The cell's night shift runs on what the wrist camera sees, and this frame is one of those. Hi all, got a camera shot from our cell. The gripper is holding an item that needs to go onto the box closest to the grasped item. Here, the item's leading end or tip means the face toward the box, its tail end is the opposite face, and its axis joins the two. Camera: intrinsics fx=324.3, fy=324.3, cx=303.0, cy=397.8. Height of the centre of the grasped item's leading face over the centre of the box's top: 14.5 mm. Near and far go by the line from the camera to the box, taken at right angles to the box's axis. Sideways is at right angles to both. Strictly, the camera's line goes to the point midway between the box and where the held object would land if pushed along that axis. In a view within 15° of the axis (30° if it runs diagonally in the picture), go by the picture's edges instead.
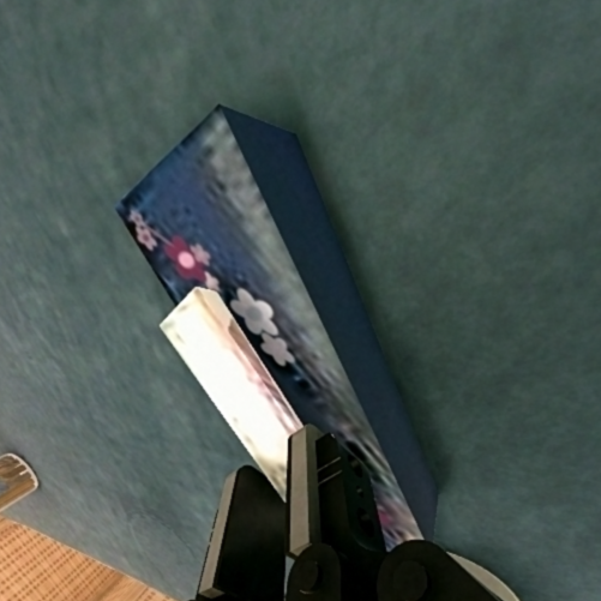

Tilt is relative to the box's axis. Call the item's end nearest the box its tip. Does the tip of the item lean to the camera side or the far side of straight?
It leans to the far side, by 14°.
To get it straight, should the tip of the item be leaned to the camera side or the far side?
Lean it 14° to the camera side.
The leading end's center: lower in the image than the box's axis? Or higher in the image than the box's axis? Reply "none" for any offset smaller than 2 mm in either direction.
none
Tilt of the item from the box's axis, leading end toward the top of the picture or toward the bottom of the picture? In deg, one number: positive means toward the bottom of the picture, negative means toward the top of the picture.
7
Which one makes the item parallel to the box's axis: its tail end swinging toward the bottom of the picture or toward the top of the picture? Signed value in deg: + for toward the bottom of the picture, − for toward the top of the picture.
7
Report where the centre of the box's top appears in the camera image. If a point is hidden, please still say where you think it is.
(279, 388)
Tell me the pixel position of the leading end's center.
(258, 404)
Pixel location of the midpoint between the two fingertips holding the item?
(287, 482)
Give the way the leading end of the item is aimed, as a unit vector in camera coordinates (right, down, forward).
[0.33, -0.22, 0.92]
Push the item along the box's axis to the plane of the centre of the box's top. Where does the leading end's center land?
(279, 387)
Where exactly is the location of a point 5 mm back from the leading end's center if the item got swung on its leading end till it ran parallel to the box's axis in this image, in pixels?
(250, 412)
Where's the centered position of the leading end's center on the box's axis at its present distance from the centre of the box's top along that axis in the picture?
(259, 406)
